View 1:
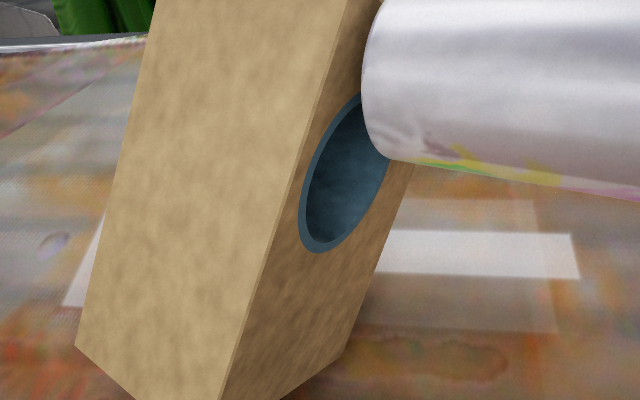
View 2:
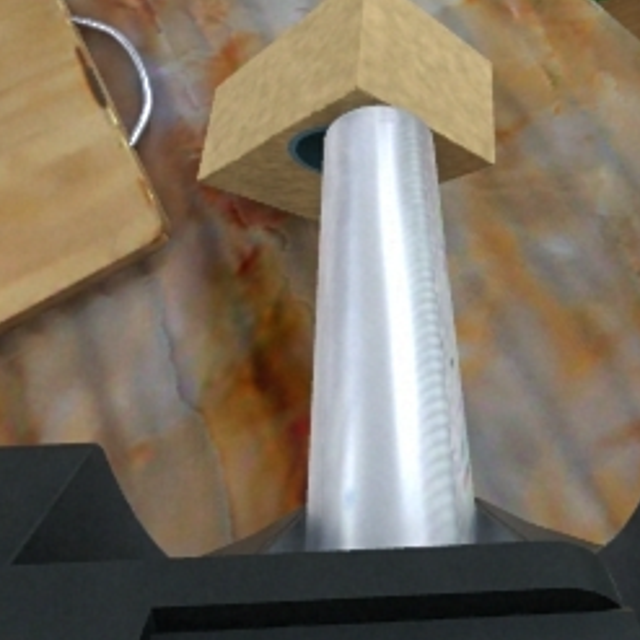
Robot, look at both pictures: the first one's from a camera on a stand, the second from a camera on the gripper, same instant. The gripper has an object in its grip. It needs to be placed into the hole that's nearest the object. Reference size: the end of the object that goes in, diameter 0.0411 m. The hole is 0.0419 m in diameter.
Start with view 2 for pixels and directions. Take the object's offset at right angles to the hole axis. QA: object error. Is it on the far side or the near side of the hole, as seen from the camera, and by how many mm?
Near side, 25.3 mm

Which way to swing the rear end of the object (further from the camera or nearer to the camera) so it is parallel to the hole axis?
Further

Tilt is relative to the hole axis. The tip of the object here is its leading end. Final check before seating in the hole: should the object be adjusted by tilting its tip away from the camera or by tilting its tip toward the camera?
It should be adjusted by tilting its tip 12° toward the camera.

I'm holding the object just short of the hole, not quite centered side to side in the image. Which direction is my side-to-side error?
Rightward.

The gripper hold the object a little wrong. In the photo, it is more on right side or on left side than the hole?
Right side

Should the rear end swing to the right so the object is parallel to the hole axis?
No

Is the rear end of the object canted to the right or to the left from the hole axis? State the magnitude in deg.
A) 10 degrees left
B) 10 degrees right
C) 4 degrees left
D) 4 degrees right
D
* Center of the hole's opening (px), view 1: (352, 172)
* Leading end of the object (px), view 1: (402, 75)
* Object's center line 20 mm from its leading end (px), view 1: (484, 80)
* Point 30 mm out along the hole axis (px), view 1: (455, 217)
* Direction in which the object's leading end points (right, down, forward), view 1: [-0.81, -0.20, 0.55]
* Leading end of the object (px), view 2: (378, 142)
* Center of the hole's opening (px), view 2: (344, 154)
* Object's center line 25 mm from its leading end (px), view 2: (380, 196)
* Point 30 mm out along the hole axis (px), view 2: (338, 220)
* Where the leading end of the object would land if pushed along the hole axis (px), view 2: (379, 127)
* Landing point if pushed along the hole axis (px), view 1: (379, 67)
